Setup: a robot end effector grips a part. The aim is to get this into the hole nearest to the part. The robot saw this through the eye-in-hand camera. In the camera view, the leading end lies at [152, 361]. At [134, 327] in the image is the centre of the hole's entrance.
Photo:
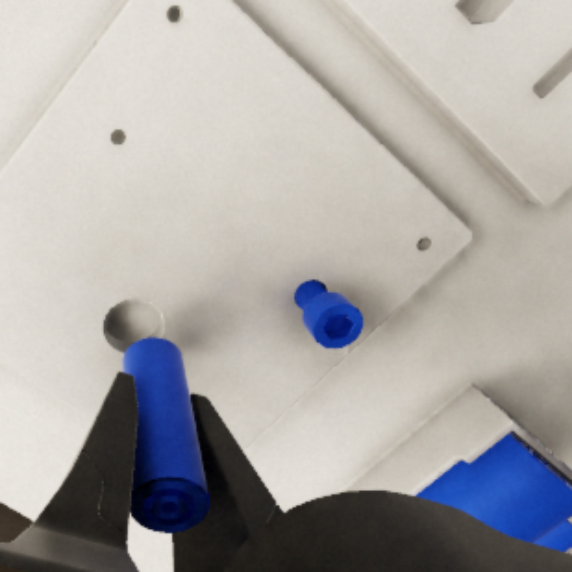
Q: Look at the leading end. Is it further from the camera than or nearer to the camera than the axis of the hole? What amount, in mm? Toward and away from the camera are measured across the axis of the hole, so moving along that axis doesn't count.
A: Further, 5.5 mm
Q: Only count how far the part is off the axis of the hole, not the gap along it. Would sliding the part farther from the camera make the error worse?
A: Yes
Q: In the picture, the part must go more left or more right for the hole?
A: More left
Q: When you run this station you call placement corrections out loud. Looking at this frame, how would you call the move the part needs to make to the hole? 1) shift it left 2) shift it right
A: 1
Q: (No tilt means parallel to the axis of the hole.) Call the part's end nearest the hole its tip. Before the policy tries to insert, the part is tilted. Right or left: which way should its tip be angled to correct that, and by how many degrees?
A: Left, 5 degrees
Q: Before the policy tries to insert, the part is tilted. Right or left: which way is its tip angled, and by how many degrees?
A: Right, 5 degrees
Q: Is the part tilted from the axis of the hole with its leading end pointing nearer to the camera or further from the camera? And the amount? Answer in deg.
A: Nearer, 5 degrees
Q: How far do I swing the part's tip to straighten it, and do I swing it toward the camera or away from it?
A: 5°, away from the camera
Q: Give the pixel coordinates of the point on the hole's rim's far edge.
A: [140, 353]
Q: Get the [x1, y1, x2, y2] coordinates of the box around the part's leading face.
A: [122, 336, 182, 385]
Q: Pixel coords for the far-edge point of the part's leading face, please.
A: [158, 384]
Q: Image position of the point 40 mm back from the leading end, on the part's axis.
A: [165, 474]
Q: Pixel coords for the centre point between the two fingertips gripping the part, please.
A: [148, 395]
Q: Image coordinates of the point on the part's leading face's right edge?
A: [182, 356]
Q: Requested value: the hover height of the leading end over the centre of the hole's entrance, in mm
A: 11.2 mm
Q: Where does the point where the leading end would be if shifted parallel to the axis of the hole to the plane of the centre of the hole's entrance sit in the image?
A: [147, 341]
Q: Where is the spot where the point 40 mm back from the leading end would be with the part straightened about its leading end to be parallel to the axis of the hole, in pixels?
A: [177, 458]
